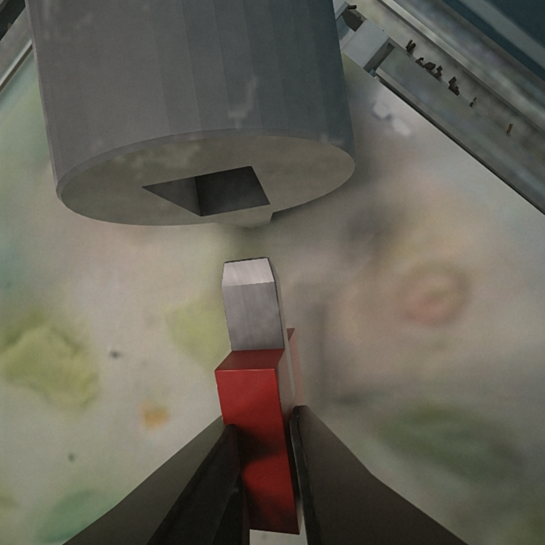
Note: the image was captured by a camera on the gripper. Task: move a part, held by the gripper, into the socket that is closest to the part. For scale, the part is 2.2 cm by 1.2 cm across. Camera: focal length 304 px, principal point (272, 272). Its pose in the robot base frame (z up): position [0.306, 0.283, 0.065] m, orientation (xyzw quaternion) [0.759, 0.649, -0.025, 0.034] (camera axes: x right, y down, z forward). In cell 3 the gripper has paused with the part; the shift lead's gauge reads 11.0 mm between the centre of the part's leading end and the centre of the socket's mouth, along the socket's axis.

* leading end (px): (246, 259)
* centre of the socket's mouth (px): (219, 197)
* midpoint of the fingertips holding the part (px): (268, 439)
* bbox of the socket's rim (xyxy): [139, 165, 270, 216]
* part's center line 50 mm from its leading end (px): (279, 474)
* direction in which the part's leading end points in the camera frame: [-0.14, -0.98, -0.13]
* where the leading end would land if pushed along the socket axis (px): (238, 207)

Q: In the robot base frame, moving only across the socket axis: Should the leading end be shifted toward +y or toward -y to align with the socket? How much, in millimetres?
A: -y, 1 mm

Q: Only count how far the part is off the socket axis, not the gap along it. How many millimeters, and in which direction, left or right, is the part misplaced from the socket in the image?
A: 3 mm, right

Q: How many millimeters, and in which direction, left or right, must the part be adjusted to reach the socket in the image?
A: 3 mm, left

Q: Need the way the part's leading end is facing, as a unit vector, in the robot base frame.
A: [-0.99, 0.02, 0.12]

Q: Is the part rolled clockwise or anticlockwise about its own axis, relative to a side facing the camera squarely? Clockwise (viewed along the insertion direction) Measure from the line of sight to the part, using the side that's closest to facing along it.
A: anticlockwise

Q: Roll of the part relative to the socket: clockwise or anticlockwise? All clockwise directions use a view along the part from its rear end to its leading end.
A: anticlockwise

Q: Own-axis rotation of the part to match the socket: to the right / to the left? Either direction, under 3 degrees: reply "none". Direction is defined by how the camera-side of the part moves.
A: right

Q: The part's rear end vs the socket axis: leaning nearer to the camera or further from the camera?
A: further

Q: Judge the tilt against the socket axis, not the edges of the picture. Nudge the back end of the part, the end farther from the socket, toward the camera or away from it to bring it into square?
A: Toward the camera

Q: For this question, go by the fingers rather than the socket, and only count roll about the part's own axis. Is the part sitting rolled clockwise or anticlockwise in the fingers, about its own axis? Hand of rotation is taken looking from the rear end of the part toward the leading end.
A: anticlockwise

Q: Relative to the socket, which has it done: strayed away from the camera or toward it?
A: away

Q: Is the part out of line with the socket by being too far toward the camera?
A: No

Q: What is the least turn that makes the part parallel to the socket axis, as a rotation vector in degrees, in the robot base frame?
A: [0, -7, 1]
